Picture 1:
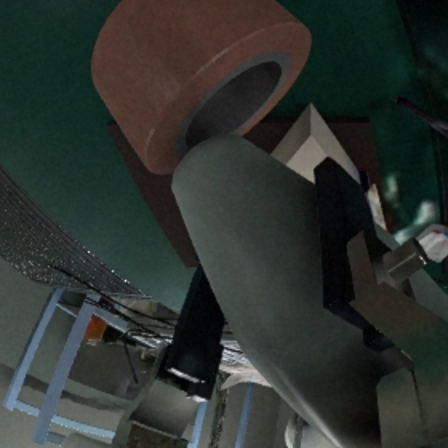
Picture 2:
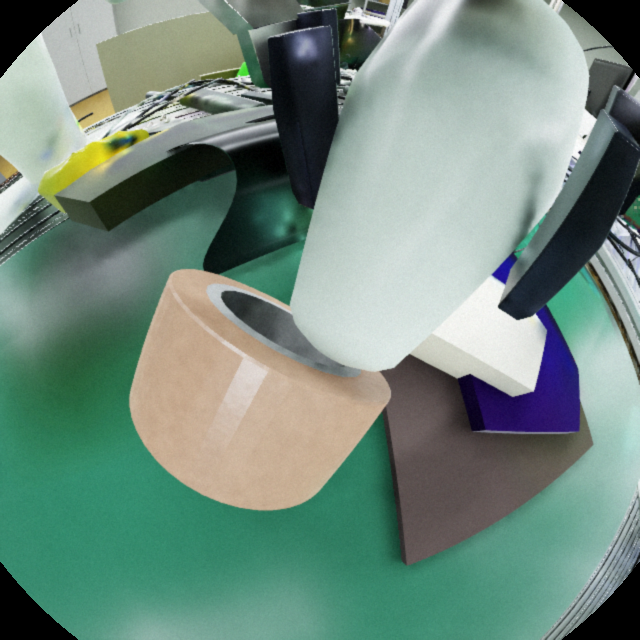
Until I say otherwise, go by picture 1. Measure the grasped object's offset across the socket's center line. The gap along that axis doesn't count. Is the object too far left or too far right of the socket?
left
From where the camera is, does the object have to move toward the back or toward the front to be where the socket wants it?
front
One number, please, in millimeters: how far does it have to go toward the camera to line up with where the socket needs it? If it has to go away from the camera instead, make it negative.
+0.7 mm
